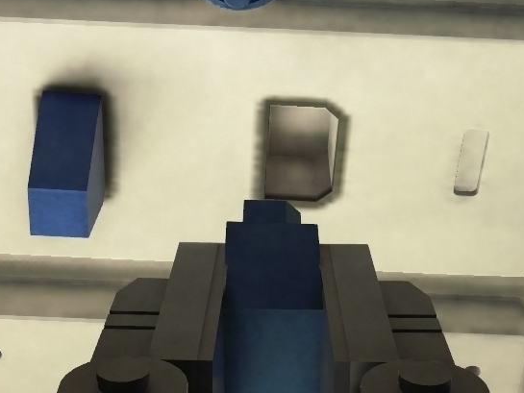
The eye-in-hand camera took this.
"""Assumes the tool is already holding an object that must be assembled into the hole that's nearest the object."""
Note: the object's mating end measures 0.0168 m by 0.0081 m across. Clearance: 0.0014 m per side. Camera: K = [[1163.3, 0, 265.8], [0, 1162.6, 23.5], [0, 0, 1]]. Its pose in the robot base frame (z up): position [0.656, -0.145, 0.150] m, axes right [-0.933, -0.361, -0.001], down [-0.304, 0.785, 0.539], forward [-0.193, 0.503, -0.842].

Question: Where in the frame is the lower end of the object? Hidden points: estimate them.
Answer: (271, 249)
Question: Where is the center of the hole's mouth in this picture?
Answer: (301, 154)
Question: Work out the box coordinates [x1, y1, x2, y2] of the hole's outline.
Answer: [265, 105, 338, 200]
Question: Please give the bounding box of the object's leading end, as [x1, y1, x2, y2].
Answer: [242, 199, 300, 297]
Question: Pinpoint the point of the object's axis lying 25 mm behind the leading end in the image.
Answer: (271, 374)
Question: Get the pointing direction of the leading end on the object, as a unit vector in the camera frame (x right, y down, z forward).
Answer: [0.00, -0.43, 0.90]
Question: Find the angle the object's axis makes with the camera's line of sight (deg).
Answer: 36.2°
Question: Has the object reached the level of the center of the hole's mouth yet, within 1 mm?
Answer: no
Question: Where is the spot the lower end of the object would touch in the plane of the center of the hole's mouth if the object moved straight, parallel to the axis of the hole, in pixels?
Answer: (270, 118)
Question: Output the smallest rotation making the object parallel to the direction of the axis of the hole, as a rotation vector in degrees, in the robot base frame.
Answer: [-7, -3, 0]
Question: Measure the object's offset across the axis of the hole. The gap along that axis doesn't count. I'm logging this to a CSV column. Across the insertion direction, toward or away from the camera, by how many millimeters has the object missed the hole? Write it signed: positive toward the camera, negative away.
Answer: 7.8
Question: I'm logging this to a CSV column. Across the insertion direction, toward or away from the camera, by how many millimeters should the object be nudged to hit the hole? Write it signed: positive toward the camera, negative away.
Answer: -7.8
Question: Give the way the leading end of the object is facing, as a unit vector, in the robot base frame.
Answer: [-0.05, 0.12, -0.99]
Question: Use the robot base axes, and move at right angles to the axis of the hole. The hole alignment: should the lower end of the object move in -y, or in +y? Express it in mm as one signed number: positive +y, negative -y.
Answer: 5.3
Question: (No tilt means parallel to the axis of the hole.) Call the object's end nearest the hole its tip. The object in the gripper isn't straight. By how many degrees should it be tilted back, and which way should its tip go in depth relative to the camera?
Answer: 7.4°, tip toward the camera
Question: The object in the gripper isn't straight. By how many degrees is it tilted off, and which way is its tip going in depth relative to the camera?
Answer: 7.4°, tip away from the camera
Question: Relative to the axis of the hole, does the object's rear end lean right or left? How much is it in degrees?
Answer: right, 0.1°
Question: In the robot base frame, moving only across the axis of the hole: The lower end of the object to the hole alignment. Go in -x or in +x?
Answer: -x
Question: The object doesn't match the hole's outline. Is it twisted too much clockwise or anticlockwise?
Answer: anticlockwise
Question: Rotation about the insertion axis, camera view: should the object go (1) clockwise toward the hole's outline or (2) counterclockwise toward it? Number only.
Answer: 1
